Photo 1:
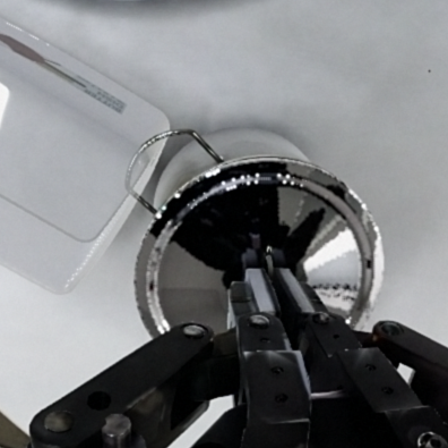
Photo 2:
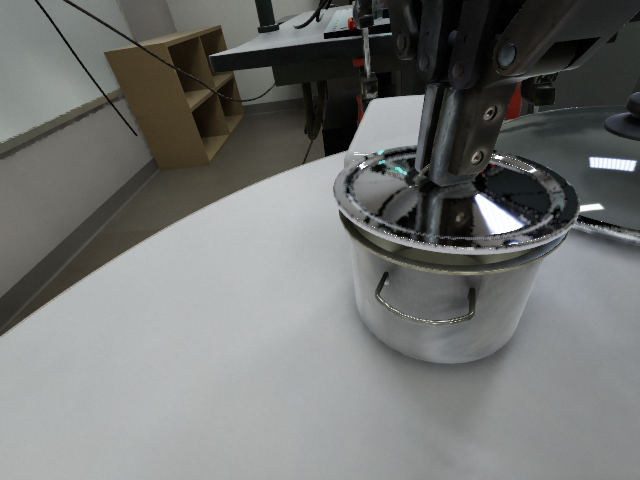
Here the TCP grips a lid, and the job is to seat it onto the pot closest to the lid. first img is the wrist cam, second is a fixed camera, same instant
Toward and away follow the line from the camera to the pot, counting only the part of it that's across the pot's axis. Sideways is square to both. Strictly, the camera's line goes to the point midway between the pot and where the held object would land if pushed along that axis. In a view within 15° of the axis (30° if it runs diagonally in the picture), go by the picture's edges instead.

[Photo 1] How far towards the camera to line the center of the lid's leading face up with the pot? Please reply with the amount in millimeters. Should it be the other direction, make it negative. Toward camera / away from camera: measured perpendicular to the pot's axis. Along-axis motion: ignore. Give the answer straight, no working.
+1

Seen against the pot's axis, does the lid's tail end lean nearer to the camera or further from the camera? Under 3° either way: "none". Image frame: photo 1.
nearer

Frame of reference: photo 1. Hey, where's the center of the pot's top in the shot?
(260, 275)

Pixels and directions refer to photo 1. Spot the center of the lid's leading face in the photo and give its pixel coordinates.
(262, 284)

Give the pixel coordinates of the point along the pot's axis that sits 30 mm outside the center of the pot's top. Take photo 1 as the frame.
(274, 320)

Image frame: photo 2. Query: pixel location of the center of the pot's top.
(443, 198)

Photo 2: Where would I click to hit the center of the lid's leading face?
(443, 187)

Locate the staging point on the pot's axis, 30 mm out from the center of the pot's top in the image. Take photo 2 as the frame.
(450, 135)

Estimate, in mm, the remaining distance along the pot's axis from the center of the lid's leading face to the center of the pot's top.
6 mm

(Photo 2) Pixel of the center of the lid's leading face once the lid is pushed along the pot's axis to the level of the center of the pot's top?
(441, 198)

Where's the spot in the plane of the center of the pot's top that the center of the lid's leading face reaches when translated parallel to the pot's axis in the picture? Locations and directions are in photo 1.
(260, 276)
